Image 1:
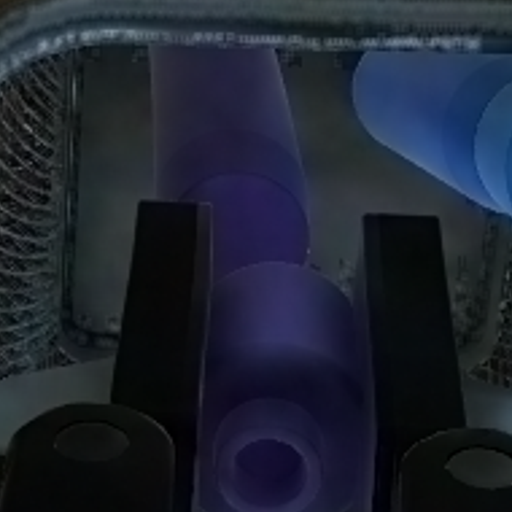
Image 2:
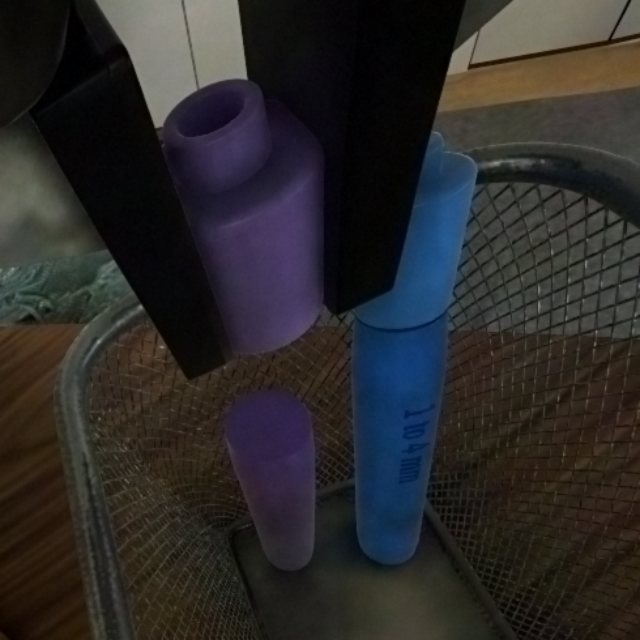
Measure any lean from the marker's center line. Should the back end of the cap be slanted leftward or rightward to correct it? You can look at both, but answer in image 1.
It should be slanted rightward.
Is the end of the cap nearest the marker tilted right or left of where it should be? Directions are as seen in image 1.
right
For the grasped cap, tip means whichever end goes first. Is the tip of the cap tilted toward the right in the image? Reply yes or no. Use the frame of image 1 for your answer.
yes
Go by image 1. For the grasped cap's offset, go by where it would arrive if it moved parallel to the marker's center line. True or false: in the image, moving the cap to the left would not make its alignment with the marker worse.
True
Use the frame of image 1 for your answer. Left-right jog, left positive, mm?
2 mm
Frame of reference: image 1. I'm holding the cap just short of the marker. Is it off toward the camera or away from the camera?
It's off toward the camera.
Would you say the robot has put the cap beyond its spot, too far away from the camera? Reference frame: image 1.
No
